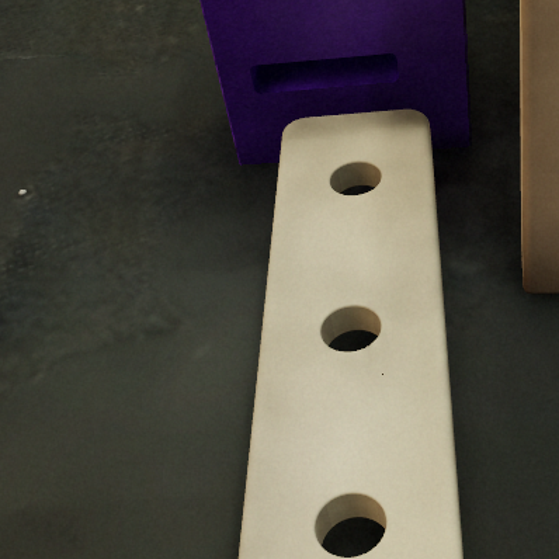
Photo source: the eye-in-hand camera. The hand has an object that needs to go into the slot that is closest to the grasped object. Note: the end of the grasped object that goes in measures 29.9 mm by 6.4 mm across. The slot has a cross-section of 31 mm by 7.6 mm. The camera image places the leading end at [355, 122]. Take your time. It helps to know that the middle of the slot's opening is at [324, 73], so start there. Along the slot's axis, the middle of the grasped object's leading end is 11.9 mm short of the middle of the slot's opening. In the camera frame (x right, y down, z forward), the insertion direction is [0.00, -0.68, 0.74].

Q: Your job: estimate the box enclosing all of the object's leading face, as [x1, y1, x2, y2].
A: [288, 103, 421, 141]

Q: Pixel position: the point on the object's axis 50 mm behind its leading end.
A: [352, 300]

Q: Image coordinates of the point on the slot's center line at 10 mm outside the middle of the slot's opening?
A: [323, 103]

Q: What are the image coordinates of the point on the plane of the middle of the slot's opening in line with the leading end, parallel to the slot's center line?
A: [355, 87]

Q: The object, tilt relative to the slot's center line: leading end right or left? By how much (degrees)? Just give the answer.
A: Right, 1°

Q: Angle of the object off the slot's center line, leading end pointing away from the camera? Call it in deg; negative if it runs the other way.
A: 3

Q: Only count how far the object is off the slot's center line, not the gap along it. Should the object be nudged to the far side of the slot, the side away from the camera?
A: No

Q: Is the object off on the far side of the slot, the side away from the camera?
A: Yes

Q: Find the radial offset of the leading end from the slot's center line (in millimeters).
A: 7 mm
